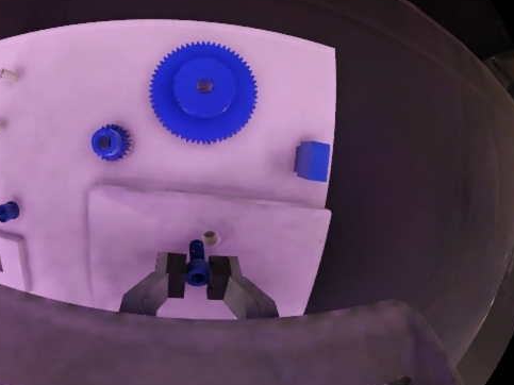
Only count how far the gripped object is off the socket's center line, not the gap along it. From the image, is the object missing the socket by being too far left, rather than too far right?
Yes
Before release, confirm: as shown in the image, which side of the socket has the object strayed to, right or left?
Left
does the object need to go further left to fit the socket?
no
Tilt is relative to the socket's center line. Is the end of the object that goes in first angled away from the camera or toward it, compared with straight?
toward
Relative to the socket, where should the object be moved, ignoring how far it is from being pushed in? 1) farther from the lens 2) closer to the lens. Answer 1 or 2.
2
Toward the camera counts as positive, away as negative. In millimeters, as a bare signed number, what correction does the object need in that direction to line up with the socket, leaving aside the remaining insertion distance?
2.6
